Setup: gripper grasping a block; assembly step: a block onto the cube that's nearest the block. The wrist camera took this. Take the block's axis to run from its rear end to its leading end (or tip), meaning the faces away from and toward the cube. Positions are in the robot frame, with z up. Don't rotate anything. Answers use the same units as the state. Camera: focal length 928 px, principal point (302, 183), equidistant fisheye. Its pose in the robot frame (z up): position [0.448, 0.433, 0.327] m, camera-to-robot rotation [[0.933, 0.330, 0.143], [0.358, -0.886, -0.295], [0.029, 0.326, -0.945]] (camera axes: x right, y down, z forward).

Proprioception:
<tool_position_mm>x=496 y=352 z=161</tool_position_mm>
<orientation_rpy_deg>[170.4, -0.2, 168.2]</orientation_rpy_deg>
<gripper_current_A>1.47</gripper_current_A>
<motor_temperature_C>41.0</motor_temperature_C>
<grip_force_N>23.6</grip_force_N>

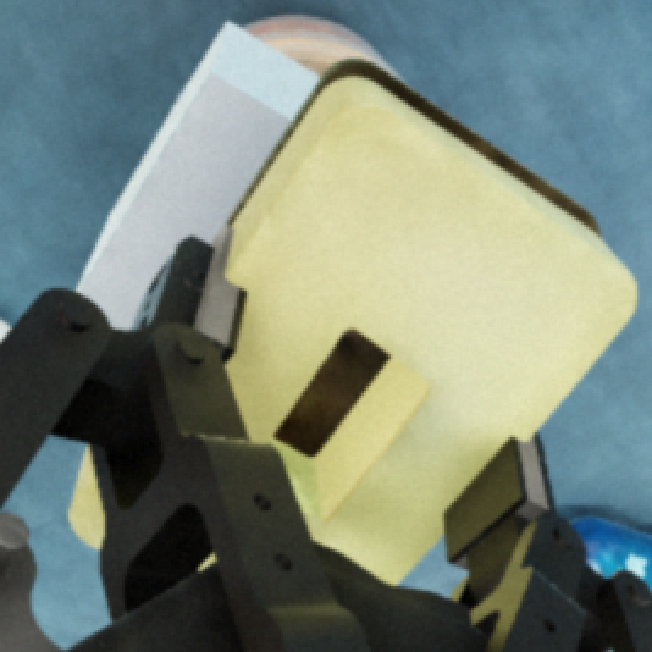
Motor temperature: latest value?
41.0 C
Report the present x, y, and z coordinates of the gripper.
x=496 y=352 z=161
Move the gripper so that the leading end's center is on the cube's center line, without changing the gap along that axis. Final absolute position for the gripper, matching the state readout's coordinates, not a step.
x=480 y=353 z=161
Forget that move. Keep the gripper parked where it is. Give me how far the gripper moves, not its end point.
x=0 y=0 z=0
